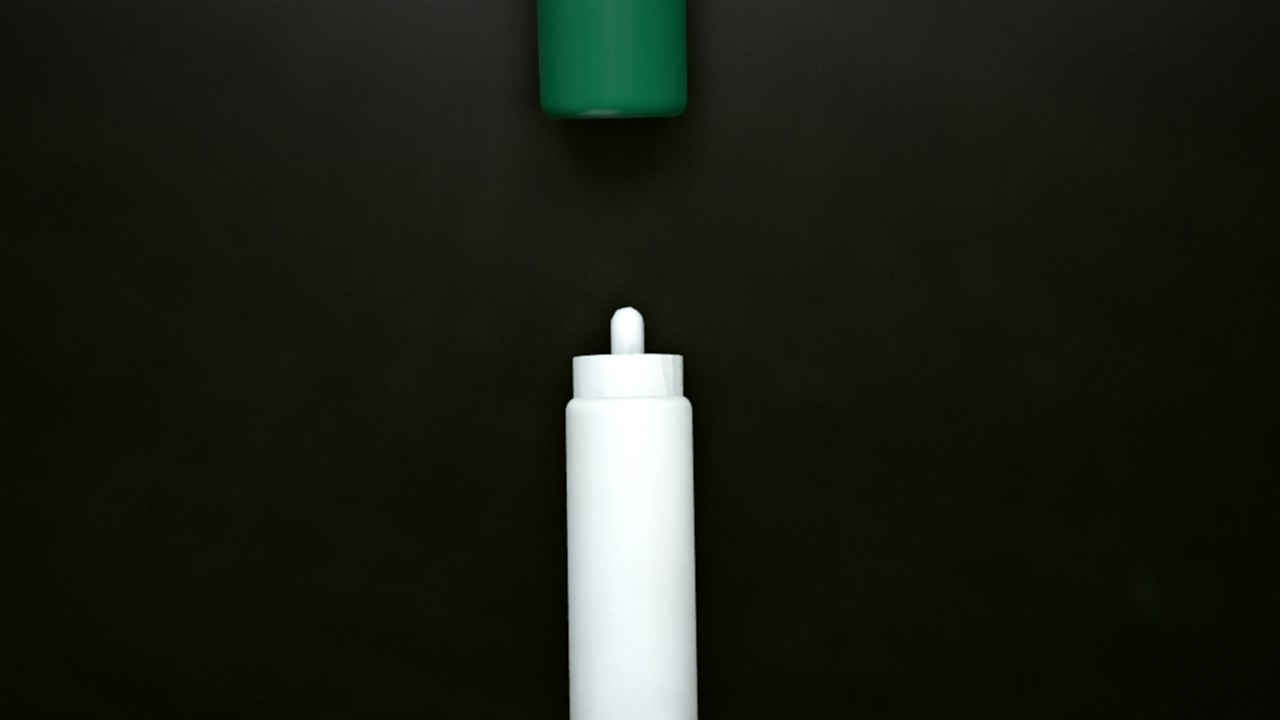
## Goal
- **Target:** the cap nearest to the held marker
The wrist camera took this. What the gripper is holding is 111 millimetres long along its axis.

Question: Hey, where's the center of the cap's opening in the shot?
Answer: [614, 116]
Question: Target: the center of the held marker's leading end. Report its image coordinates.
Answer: [626, 307]
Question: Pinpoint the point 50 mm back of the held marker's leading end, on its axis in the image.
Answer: [632, 679]
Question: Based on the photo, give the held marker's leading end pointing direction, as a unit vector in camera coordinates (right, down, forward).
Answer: [-0.02, -1.00, 0.05]
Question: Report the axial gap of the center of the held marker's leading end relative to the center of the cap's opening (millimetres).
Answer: 25 mm
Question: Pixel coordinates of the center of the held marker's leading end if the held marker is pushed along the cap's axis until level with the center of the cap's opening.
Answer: [622, 116]
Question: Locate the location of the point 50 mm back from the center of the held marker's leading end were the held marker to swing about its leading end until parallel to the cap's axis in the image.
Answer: [635, 651]
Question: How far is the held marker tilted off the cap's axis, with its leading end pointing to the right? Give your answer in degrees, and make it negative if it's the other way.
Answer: 0
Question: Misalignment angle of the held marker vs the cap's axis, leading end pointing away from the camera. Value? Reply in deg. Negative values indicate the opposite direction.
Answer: 14
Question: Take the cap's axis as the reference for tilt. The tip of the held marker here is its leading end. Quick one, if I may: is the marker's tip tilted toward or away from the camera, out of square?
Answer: Away
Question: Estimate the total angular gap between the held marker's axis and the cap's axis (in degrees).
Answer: 14°
